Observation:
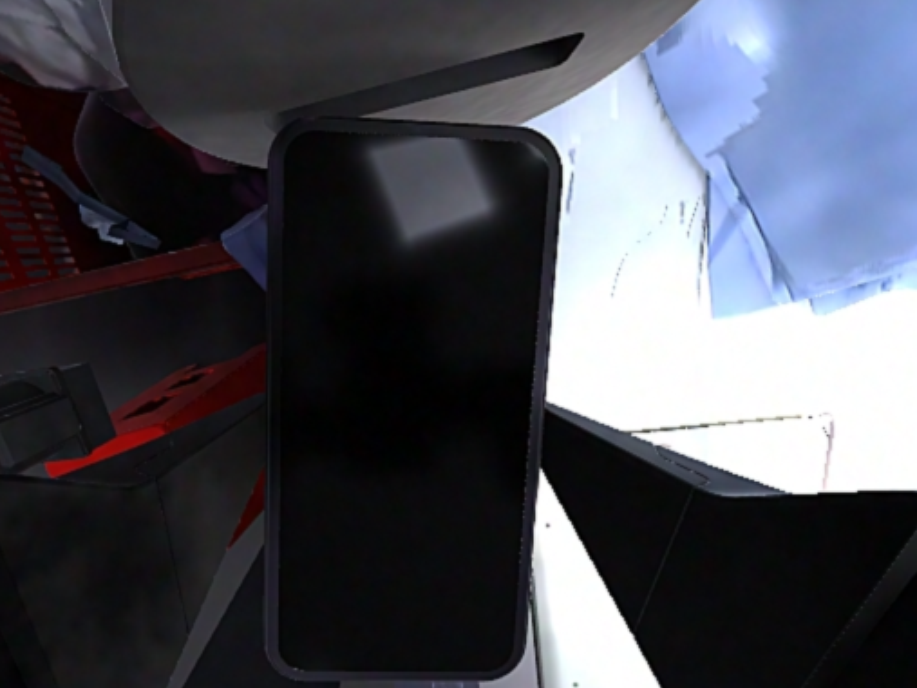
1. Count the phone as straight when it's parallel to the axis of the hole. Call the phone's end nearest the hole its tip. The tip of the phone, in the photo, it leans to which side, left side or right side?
right

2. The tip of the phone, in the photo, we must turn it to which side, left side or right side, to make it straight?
left

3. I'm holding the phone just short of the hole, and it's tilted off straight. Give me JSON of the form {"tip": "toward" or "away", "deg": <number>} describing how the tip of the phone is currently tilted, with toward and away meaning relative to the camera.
{"tip": "away", "deg": 10}

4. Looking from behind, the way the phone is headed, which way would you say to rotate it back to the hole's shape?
Counterclockwise.

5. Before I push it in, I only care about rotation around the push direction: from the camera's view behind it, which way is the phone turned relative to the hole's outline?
Clockwise

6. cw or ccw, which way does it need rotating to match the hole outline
ccw
